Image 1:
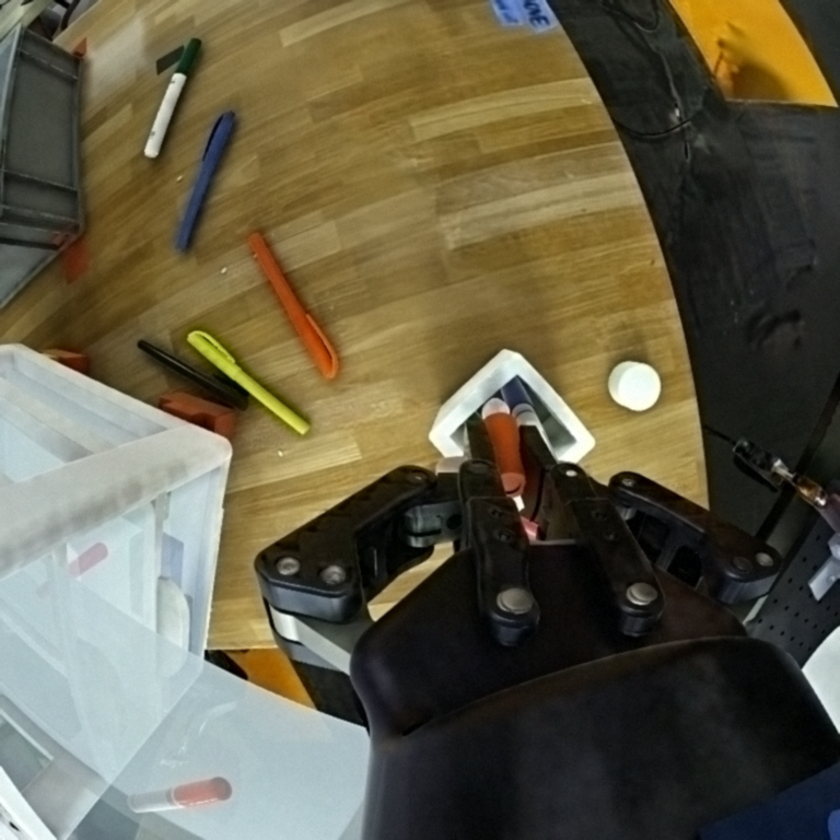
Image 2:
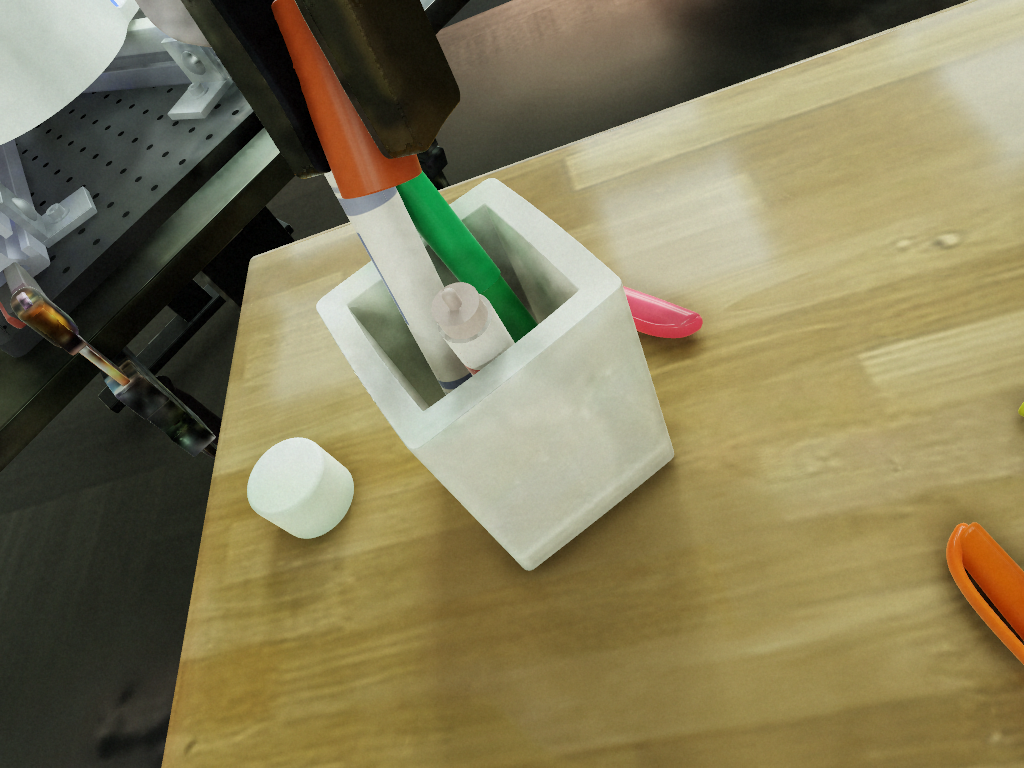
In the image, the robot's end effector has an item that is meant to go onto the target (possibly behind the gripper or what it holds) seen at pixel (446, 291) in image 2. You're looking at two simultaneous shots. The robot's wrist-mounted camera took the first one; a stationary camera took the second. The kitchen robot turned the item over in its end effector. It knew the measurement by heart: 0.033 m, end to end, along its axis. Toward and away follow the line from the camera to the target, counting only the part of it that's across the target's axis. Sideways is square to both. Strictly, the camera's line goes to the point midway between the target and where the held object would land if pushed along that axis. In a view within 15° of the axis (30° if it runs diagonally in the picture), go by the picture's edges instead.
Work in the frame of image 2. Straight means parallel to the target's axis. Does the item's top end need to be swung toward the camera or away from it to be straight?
The top end needs to be swung toward the camera.

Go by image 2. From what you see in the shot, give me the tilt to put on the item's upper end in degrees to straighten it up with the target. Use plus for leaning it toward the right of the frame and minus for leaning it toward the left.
-12°
